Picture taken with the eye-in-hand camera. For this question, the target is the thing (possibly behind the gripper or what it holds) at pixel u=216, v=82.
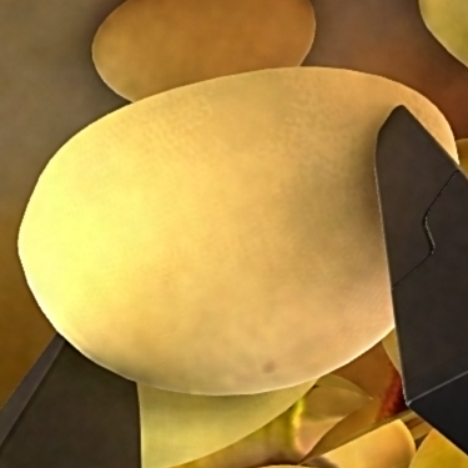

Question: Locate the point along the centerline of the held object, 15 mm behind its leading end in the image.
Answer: [261, 284]
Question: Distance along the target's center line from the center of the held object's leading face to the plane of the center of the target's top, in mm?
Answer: 32.4 mm
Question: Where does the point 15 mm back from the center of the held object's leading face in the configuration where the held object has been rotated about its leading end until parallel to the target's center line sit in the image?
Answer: [260, 278]
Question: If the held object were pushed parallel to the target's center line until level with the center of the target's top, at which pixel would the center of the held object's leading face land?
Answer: [201, 77]
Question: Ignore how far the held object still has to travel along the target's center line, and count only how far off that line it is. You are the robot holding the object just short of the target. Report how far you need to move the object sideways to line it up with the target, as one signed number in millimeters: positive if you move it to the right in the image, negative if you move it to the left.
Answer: +2.3 mm
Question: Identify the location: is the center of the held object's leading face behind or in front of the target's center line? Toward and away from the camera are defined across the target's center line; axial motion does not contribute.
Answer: in front
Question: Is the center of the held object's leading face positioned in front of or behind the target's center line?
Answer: in front
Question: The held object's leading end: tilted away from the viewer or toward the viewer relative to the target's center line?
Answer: toward
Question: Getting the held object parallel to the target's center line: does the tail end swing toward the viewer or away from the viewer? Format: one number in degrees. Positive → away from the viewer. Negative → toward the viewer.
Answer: -5.4
